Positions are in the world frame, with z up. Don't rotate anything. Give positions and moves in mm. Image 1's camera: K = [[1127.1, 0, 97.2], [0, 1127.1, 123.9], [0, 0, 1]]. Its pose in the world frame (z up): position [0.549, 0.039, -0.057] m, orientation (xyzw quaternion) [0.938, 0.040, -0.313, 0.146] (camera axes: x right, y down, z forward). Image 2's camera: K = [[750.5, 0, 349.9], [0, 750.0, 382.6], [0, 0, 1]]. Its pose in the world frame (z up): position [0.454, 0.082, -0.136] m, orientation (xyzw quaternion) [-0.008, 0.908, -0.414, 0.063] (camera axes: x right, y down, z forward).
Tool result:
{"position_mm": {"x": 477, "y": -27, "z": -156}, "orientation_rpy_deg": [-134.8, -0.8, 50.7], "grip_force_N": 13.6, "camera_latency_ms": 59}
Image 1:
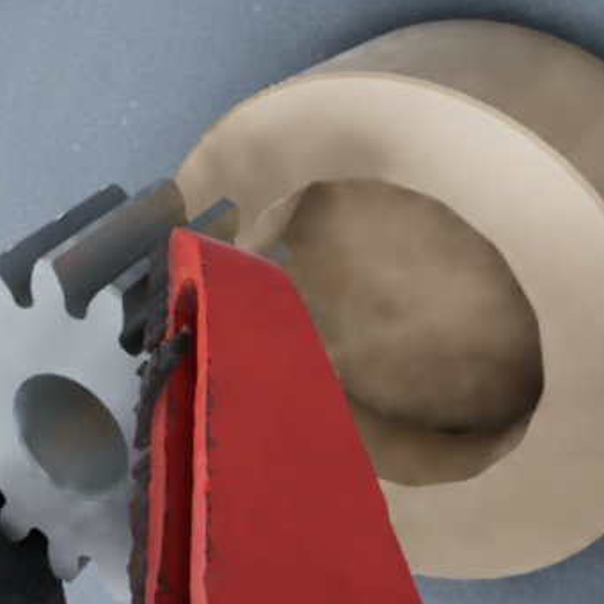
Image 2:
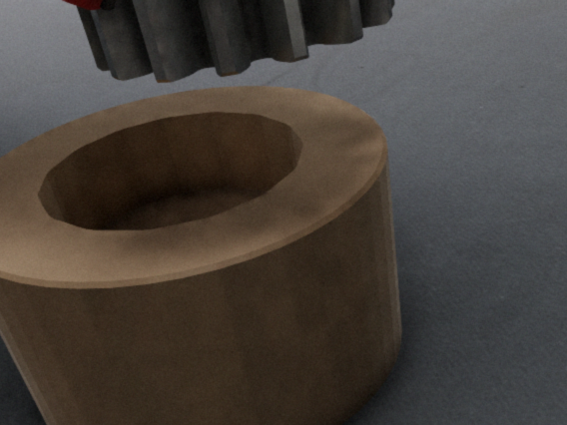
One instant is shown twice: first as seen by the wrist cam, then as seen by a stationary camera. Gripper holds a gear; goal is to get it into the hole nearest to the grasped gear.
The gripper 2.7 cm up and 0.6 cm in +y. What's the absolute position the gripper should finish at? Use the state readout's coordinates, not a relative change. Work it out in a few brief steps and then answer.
Now at {"x": 477, "y": -27, "z": -156}
Move by {"x": 0, "y": 6, "z": 27}
x: 477 + 0 = 477
y: -27 + 6 = -21
z: -156 + 27 = -129
Answer: {"x": 477, "y": -21, "z": -129}
